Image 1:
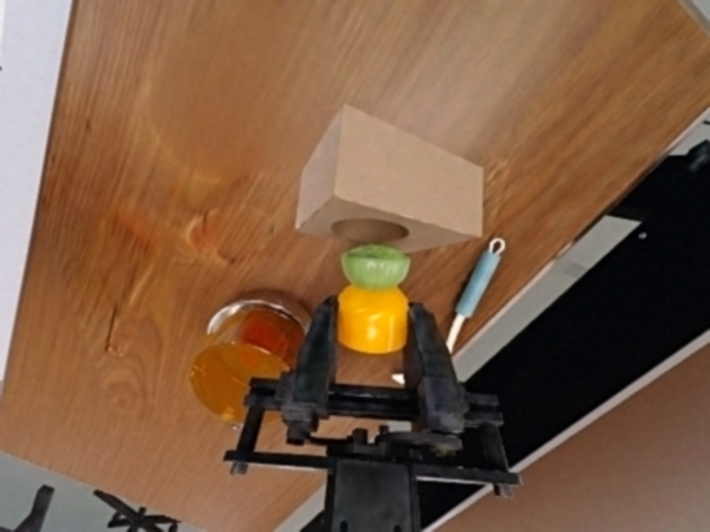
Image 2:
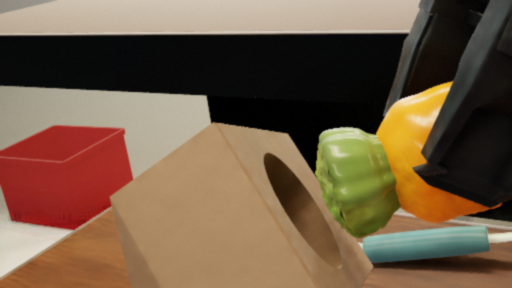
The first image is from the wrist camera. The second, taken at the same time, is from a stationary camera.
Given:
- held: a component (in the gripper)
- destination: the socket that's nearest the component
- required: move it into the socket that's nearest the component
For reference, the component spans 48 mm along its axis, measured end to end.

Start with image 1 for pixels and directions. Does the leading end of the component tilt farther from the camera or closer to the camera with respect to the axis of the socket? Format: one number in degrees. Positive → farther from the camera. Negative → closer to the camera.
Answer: -20
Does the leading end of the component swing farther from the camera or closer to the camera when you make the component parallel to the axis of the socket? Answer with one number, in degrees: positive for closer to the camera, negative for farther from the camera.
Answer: -20
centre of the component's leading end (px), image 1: (377, 244)
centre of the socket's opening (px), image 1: (369, 231)
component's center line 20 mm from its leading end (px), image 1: (374, 284)
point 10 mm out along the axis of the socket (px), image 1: (367, 251)
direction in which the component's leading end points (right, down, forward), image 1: [0.07, -0.98, -0.20]
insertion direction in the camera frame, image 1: [0.09, -0.99, 0.14]
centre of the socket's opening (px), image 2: (303, 209)
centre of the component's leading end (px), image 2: (319, 189)
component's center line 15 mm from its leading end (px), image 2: (370, 175)
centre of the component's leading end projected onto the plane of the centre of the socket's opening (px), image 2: (302, 200)
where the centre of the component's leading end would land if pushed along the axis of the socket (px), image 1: (378, 232)
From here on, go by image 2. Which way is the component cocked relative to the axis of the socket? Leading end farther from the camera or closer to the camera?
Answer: closer
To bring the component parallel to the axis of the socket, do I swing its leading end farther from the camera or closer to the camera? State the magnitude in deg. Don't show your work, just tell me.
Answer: 9 deg farther
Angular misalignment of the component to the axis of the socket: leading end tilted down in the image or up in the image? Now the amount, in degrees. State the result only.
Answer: 18 deg up
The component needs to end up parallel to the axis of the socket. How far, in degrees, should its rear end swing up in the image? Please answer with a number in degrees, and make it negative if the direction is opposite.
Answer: +18
